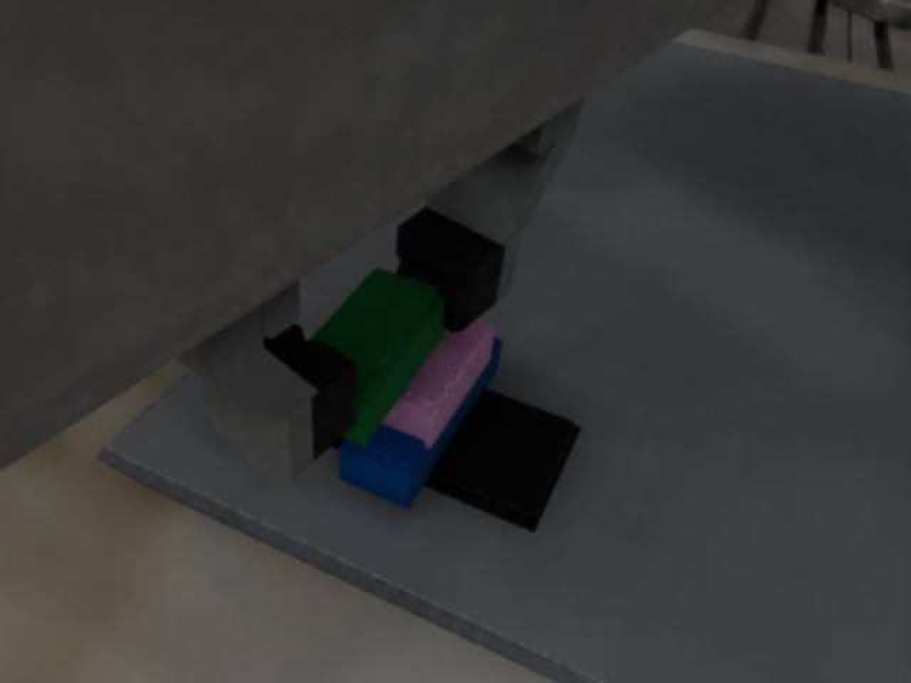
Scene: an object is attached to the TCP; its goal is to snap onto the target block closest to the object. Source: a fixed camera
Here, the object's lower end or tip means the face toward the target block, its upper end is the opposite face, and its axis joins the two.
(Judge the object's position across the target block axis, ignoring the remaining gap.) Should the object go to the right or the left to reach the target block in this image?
The right
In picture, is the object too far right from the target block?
No
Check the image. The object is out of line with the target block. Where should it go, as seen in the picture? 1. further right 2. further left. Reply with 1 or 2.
1
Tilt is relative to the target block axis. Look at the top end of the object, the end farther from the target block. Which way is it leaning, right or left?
Left
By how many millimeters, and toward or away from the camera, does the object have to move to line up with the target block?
15.6 mm away from the camera.
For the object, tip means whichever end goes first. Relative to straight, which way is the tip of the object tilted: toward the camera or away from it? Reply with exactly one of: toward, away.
away
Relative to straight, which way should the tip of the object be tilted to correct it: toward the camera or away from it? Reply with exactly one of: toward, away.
toward
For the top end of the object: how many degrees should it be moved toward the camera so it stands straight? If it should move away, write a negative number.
-3°
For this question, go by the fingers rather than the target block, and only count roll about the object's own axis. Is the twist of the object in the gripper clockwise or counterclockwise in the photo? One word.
counterclockwise
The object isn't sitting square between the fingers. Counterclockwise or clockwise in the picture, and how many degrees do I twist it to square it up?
Clockwise, 12°
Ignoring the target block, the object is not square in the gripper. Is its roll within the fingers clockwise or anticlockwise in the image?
Anticlockwise
